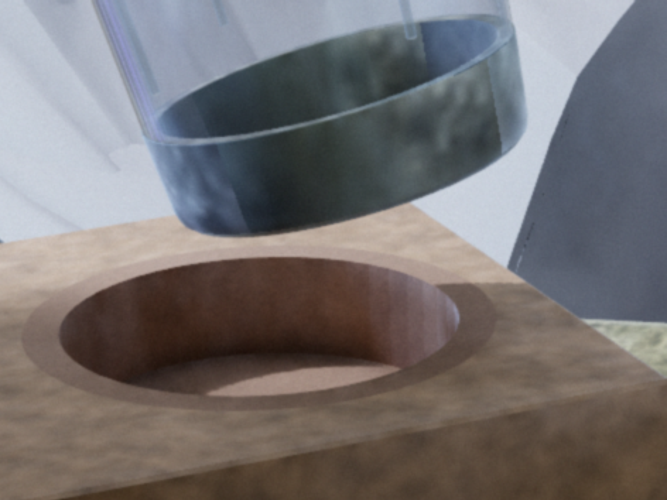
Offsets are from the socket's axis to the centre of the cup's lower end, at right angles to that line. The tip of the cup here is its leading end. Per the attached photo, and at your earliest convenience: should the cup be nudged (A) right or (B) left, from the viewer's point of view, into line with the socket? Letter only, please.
B

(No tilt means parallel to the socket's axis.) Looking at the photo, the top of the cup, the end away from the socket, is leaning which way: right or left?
left

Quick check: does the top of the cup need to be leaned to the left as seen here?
No.

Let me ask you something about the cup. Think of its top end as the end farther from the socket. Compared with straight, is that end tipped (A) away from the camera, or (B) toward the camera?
A

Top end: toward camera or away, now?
away

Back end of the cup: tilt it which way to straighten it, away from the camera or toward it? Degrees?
Toward the camera, 4°

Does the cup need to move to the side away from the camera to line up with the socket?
Yes

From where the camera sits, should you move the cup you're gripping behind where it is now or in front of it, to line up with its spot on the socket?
Behind

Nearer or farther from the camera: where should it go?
farther
